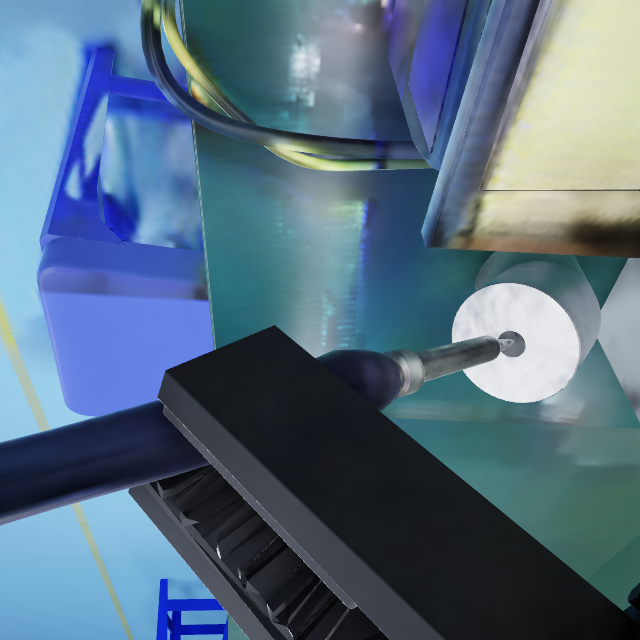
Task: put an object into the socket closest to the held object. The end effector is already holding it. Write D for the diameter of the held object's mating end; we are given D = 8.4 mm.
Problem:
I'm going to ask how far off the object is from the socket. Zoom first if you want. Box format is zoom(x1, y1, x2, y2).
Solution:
zoom(450, 290, 570, 410)
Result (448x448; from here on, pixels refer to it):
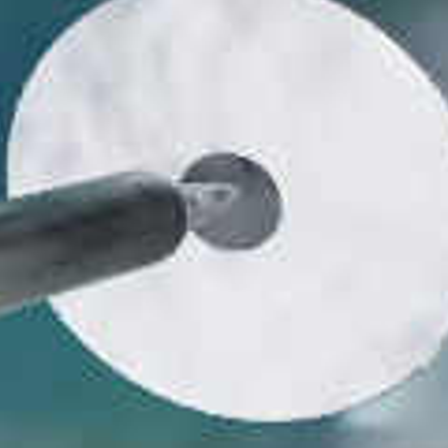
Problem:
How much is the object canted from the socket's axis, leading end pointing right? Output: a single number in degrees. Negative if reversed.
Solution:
12
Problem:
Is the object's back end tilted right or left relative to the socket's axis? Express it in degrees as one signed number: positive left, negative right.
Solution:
12
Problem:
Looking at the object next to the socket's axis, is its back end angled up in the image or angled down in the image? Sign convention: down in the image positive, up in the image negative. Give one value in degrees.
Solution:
-7
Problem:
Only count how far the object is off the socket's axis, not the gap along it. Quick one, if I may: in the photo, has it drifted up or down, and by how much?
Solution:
Up, 4.4 mm
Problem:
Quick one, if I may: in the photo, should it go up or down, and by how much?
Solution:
Down, 4.4 mm
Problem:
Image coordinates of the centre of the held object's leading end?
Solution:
(238, 190)
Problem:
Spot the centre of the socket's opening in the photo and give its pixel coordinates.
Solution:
(228, 202)
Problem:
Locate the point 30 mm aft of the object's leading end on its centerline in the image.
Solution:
(57, 240)
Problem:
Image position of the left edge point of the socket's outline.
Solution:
(176, 190)
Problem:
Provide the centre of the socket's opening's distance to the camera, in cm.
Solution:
21.2 cm
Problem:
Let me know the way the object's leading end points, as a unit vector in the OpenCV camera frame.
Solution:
[0.73, -0.11, 0.68]
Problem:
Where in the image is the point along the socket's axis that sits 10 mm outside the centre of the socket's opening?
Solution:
(195, 236)
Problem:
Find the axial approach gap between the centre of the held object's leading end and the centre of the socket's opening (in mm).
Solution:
7.6 mm
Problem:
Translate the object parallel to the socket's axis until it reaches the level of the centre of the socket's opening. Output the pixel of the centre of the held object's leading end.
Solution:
(263, 165)
